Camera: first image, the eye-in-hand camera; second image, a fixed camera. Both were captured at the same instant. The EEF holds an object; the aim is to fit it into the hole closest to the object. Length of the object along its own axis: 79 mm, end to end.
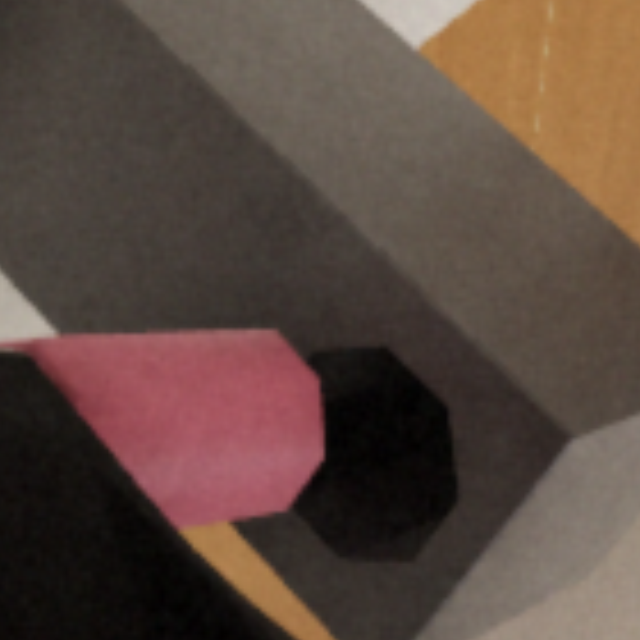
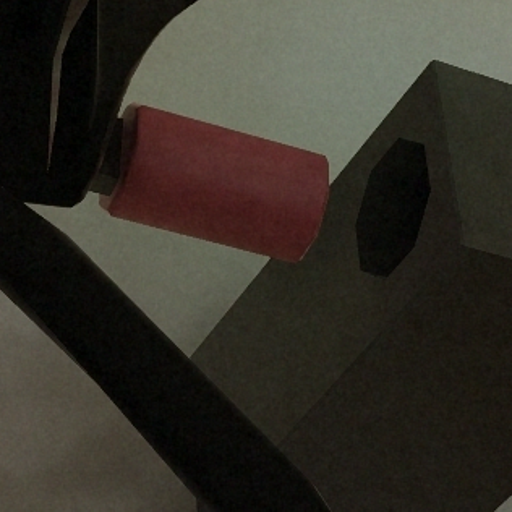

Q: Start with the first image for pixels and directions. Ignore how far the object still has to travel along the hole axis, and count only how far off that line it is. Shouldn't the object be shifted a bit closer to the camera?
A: Yes

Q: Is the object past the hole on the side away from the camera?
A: Yes

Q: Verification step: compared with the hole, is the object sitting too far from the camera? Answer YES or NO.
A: YES

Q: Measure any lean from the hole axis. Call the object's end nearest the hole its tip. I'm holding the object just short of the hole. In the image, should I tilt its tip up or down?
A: Up

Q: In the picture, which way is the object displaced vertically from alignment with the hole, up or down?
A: Up

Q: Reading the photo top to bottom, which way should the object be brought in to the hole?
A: Toward the bottom

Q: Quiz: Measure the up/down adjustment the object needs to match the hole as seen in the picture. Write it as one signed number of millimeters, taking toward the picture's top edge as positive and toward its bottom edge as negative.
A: -7.0 mm
